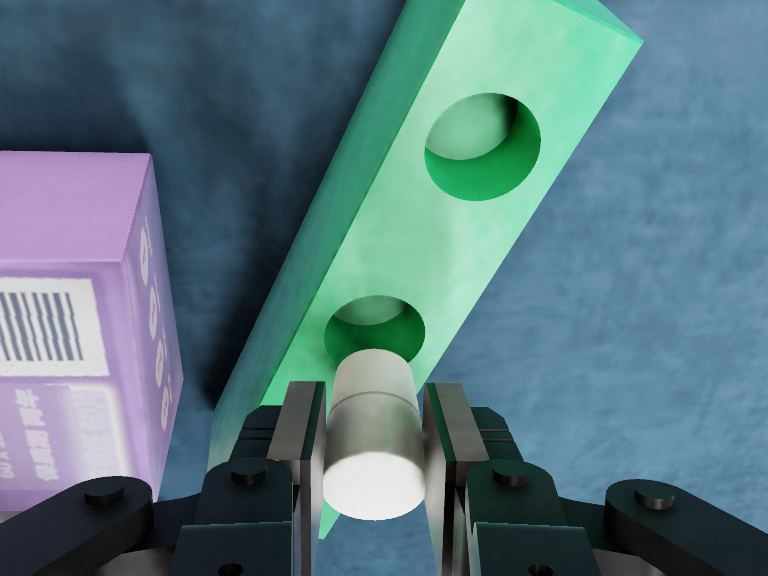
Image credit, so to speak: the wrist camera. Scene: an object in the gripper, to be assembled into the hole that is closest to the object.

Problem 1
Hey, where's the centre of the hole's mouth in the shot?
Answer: (374,336)

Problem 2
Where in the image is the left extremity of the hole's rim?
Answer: (324,343)

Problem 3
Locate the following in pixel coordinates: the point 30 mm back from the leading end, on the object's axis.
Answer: (374,488)

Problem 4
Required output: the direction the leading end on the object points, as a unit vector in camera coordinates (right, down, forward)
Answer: [-0.01, -0.62, 0.79]

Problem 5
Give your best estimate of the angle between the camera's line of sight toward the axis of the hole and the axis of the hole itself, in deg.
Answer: 39.2°

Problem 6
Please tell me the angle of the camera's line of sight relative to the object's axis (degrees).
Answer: 44.6°

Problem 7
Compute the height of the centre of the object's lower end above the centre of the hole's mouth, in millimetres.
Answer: 4 mm

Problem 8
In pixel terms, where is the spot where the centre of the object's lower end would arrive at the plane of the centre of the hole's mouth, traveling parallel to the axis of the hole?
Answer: (372,365)

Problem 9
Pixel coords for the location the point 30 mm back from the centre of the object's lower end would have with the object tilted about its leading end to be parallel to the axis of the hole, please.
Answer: (388,483)

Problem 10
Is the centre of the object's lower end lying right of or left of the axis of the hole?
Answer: Left

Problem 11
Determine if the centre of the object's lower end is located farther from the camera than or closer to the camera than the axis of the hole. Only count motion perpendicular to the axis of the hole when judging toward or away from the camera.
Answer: Farther

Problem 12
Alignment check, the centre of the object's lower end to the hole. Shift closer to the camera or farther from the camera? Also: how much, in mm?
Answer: Closer, 8 mm

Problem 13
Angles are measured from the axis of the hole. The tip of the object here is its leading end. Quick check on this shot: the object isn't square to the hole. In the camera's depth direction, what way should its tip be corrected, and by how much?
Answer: Away from the camera, 2.3°

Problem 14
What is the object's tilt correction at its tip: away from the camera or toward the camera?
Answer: The tip needs 2.3° away from the camera.

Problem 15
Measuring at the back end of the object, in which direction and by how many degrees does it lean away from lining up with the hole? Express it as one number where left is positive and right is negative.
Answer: +5.4°

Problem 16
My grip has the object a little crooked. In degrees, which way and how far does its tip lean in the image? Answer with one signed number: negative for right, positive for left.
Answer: -5.4°

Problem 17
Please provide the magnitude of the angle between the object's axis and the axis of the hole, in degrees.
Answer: 5.9°
